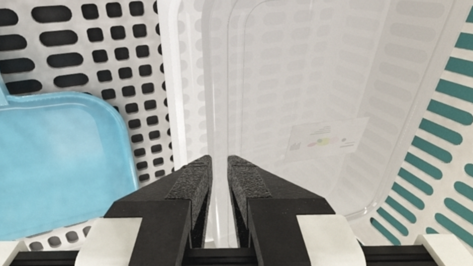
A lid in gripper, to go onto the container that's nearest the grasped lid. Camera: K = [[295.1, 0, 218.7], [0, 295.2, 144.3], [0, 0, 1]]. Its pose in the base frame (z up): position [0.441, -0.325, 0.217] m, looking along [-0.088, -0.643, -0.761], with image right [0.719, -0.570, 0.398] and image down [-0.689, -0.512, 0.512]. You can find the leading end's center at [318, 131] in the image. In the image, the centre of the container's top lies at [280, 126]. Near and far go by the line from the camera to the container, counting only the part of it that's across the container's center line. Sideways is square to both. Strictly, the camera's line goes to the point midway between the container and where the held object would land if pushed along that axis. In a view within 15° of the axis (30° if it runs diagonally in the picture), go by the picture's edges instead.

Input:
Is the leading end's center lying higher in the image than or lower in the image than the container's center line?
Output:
Higher

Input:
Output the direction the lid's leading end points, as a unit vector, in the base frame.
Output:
[0.08, -0.03, -1.00]

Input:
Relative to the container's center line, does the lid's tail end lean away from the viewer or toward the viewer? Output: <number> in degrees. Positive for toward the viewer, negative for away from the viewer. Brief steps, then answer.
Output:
If it were straight, the lid would be seen about 52° from end-on
It's seen about 49° from end-on
Its tail end leans 52 - 49 = 3° toward the viewer, so its leading end points away from the viewer
So: +3

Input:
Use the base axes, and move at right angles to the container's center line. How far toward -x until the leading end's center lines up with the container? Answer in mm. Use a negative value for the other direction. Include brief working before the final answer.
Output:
Move toward the bottom of the picture ≈ 13.0 mm, along [-0.98, -0.18, 0.00]
Move away from the viewer ≈ -10.0 mm, along [0.18, -0.98, 0.00]
x: 13.0 × -0.98 + -10.0 × 0.18 = -14.5 mm
So: +14.5

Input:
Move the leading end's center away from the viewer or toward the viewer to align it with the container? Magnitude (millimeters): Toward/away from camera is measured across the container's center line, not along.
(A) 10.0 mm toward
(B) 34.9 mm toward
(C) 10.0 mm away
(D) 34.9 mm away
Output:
A

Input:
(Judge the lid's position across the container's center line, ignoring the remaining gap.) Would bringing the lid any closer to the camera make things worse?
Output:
No

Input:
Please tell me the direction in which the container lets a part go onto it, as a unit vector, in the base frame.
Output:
[0.00, 0.00, -1.00]

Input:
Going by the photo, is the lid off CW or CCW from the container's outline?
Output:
It's off 2° CCW.

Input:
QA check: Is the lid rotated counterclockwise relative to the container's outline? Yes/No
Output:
Yes

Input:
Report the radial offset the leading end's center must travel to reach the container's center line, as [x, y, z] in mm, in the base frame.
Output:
[-14.6, 7.5, 0.0]

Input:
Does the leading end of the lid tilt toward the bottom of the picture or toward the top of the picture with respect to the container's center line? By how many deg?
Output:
4 deg up

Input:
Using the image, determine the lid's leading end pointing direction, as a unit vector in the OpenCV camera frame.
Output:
[-0.32, -0.55, 0.77]

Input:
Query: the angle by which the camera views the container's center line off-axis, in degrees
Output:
46

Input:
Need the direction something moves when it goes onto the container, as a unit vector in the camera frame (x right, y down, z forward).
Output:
[-0.40, -0.51, 0.76]

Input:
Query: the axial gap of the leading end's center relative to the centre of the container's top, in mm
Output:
19.5

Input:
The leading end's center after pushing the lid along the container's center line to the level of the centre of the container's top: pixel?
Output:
[300, 118]
